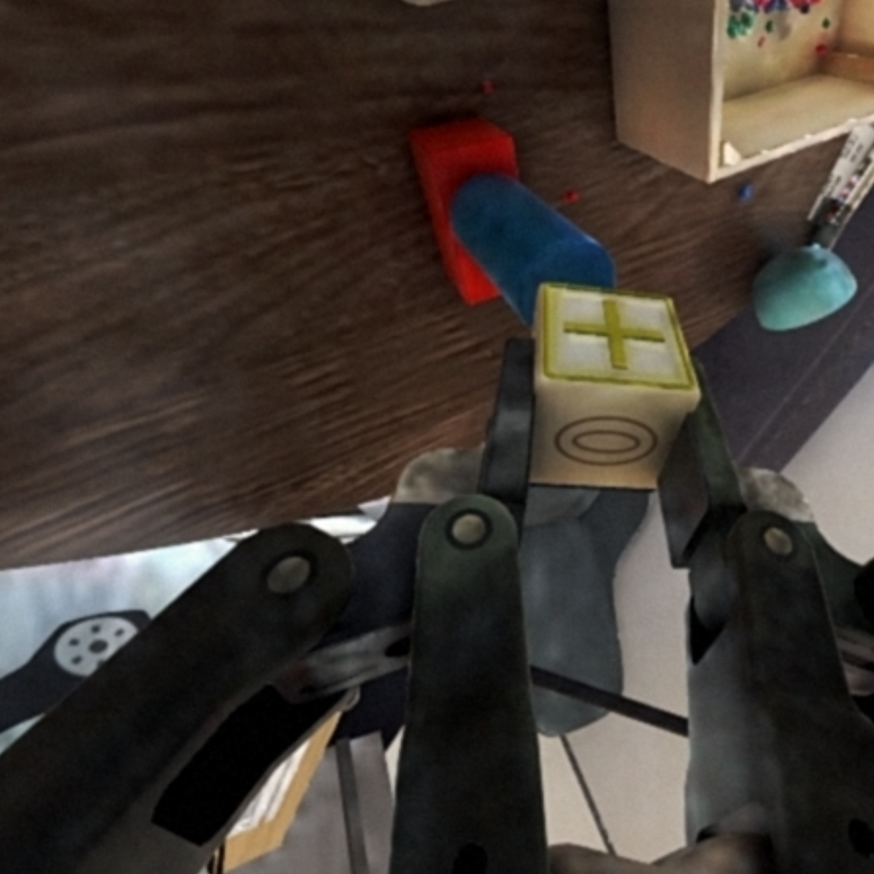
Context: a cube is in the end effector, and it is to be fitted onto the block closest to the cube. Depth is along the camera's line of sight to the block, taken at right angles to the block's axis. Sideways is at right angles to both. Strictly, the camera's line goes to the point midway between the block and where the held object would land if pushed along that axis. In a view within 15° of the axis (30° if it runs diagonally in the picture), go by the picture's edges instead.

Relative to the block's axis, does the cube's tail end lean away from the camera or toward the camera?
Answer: toward

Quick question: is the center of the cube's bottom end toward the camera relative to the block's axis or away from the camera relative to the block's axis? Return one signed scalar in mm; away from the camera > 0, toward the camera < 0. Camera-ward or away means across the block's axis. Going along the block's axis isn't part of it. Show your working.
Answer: Leading end at [594, 340], block at [571, 292]
Gap along the axis ≈ 21.5 mm
Pushed straight on, it lands at [553, 297]
Its miss has a component of 8.4 px toward the camera
Scale that way ≈ 2.91 px/mm
Offset = 8.4 / 2.91 = 2.9 mm
=> -2.9

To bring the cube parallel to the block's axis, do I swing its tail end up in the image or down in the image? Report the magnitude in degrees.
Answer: up, 24°

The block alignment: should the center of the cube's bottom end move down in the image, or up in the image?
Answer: up

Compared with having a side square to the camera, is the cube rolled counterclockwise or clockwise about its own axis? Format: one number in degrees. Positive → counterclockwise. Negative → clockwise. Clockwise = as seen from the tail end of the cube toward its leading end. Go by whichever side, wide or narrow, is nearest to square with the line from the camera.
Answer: -14

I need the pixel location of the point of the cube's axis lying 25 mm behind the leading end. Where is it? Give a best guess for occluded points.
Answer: [600, 420]

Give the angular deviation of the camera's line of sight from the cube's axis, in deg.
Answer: 39°

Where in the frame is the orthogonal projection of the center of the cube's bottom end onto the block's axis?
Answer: [613, 333]

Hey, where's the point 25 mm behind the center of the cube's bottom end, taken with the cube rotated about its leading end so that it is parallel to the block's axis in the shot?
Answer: [657, 404]
